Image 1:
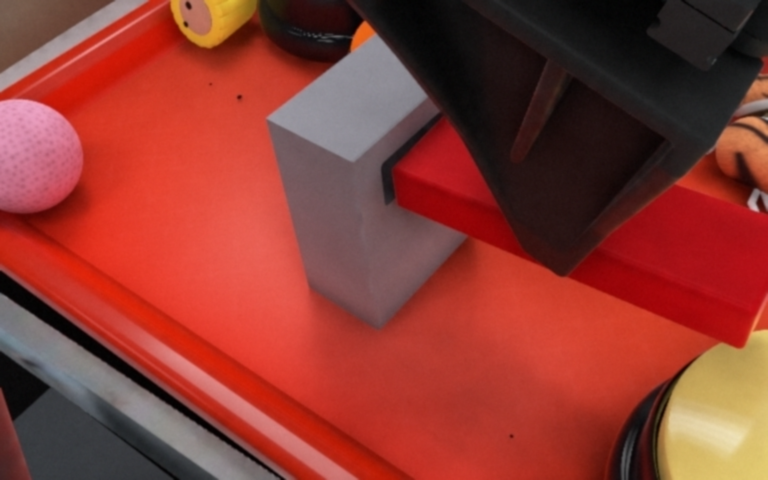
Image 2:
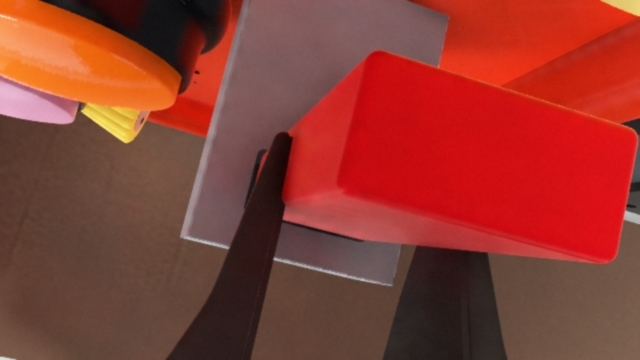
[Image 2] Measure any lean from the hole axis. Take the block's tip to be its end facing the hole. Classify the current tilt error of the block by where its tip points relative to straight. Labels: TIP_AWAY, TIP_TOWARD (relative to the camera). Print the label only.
TIP_AWAY
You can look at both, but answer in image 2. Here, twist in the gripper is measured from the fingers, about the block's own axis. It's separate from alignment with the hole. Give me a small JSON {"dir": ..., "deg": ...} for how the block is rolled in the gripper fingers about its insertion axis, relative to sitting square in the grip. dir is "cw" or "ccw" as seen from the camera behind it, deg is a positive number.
{"dir": "cw", "deg": 1.6}
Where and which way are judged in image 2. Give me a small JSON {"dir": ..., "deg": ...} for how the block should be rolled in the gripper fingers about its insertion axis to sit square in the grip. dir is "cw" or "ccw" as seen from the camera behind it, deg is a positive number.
{"dir": "ccw", "deg": 1.6}
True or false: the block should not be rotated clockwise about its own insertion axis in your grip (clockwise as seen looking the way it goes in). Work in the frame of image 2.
True
